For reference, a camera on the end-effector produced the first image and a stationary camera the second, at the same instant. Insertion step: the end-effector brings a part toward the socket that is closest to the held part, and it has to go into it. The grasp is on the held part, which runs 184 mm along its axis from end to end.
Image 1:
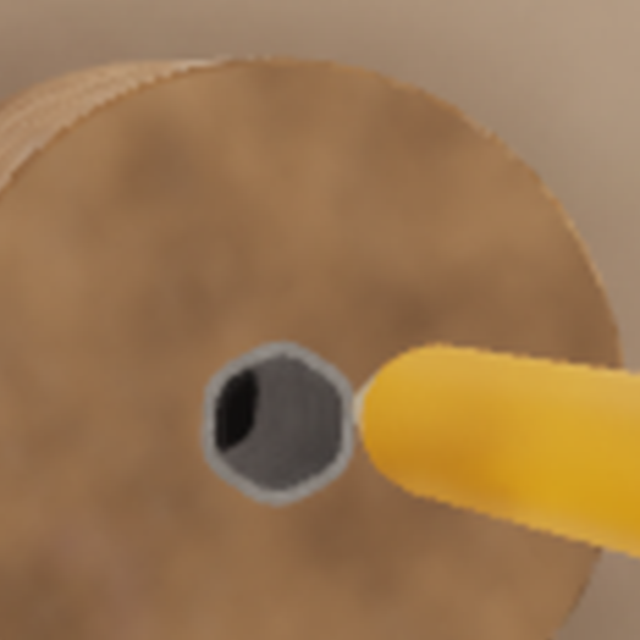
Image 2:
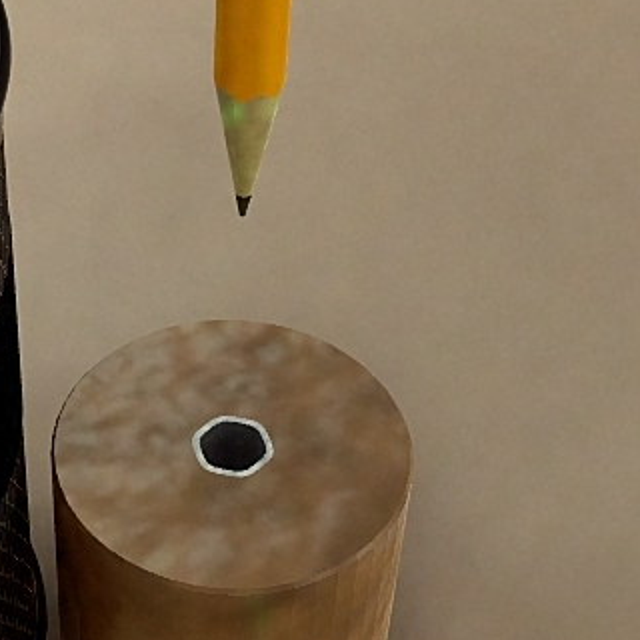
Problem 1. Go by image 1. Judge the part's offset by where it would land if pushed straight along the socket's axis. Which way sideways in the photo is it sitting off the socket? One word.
left
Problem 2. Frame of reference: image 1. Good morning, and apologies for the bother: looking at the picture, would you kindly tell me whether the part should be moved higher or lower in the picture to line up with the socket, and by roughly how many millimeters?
Lower, by 3.2 mm
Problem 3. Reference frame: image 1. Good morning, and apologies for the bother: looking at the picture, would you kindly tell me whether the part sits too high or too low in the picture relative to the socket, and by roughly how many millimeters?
Too high, by 3.2 mm
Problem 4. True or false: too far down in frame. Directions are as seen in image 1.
False
